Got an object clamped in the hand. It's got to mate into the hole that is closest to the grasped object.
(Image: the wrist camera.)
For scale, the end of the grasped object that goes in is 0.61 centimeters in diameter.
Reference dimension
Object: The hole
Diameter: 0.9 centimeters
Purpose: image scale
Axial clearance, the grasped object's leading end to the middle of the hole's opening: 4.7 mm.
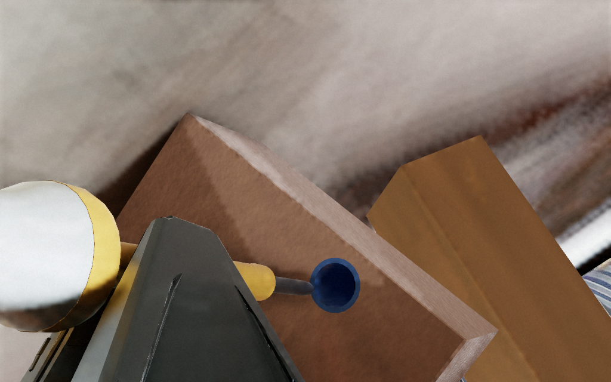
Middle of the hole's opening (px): [334, 285]
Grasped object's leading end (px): [313, 289]
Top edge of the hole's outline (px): [334, 262]
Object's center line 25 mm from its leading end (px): [248, 281]
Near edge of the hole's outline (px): [355, 285]
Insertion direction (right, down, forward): [0.42, 0.13, 0.90]
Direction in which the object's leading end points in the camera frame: [0.44, 0.18, 0.88]
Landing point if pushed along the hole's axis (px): [323, 289]
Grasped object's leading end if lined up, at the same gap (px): [325, 285]
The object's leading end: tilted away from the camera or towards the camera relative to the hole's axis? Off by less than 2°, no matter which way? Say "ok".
ok
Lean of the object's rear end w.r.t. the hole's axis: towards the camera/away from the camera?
Away
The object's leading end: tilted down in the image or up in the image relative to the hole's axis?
Down
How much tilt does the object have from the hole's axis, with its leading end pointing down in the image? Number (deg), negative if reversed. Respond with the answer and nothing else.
3
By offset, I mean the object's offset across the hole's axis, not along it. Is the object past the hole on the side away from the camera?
Yes
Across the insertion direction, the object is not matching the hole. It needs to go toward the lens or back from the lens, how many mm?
Toward the lens, 2.5 mm.
